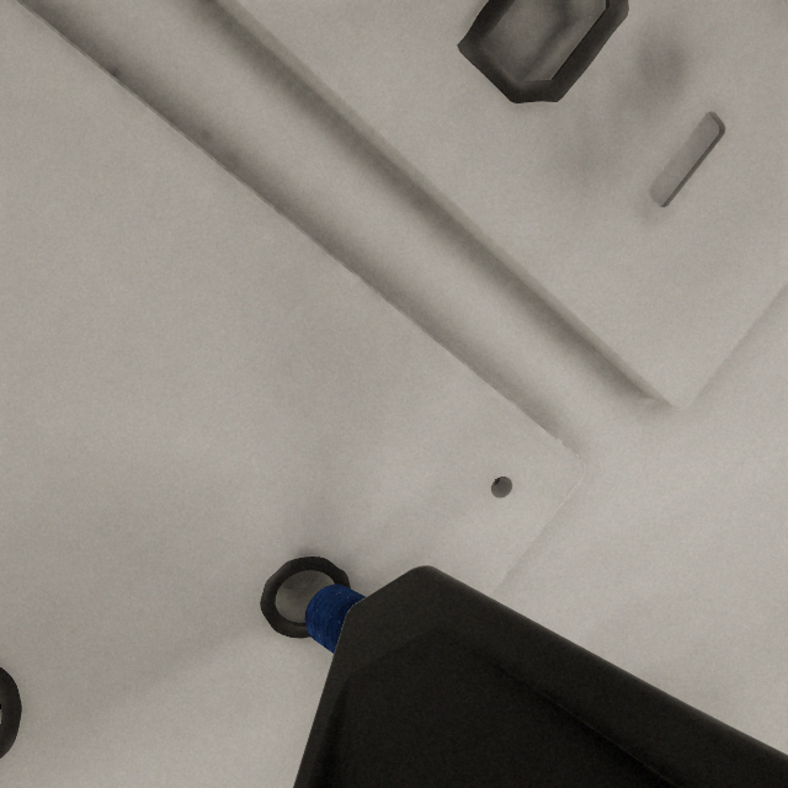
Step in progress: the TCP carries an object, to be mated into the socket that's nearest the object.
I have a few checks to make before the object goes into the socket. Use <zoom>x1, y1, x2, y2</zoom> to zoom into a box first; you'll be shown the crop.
<zoom>260, 540, 410, 690</zoom>
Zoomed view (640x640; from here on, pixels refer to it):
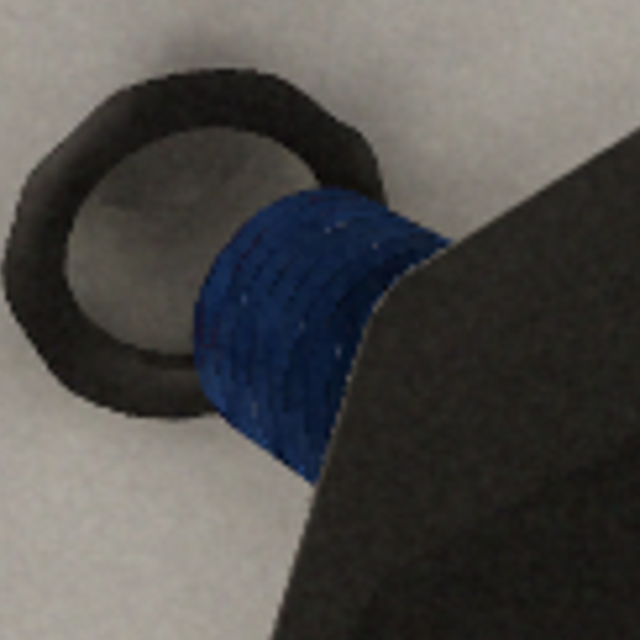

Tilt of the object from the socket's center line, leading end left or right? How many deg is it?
Left, 18°

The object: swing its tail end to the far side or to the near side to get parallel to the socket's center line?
Far side

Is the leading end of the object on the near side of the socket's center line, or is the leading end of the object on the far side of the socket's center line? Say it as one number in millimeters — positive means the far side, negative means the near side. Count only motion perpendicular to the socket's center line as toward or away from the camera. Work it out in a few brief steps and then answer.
Leading end at (302, 313), socket at (200, 249)
Gap along the axis ≈ 3.7 mm
Pushed straight in, it lands at (281, 251)
Its miss has a component of 30.4 px to the far side
Scale that way ≈ 26.25 px/mm
Offset = 30.4 / 26.25 = 1.2 mm
Answer: 1.2

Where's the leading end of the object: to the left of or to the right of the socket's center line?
Right

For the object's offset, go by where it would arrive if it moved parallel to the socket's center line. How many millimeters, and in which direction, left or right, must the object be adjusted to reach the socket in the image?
2.5 mm, left

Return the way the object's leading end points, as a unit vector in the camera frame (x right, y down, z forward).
[-0.50, 0.05, 0.87]
